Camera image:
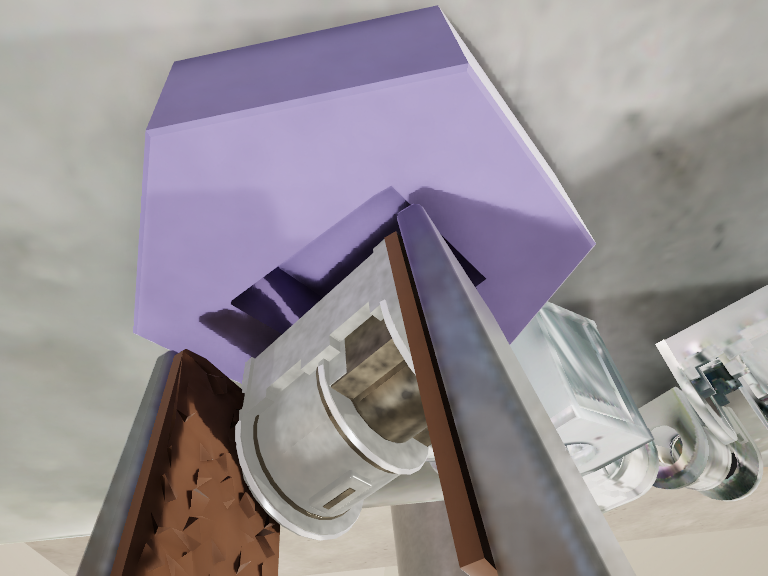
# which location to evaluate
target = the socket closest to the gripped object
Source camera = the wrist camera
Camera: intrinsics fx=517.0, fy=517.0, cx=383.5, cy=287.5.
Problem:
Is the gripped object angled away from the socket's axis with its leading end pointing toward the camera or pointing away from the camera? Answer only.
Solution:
Away
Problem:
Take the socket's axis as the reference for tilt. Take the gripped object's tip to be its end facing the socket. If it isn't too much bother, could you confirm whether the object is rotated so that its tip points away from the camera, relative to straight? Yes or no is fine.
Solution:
Yes
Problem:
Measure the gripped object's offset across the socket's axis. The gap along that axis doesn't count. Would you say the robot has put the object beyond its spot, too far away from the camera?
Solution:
Yes
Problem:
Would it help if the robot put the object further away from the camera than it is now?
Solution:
No
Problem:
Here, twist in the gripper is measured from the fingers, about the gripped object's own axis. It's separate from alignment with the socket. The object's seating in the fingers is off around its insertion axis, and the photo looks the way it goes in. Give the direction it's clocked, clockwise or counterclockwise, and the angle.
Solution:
counterclockwise, 12°
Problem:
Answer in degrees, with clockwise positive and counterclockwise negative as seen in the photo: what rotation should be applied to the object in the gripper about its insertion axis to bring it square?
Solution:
+12°
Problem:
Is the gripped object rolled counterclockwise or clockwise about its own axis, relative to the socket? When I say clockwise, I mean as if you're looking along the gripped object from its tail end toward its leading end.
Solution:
Counterclockwise
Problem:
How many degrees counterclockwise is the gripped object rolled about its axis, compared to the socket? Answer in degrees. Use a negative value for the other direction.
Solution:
4
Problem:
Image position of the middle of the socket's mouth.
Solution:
(360, 291)
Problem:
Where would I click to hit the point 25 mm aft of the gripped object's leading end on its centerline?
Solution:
(379, 454)
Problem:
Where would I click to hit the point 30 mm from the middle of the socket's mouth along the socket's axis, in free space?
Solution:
(376, 441)
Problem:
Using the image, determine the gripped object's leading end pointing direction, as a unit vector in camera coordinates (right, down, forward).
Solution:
[-0.10, -0.57, 0.81]
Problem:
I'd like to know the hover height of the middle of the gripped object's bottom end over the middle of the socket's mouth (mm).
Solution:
5.6 mm
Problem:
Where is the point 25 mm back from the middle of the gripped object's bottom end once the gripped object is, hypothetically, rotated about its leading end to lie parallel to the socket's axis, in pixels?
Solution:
(380, 470)
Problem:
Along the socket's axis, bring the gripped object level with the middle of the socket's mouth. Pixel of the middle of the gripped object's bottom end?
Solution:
(364, 321)
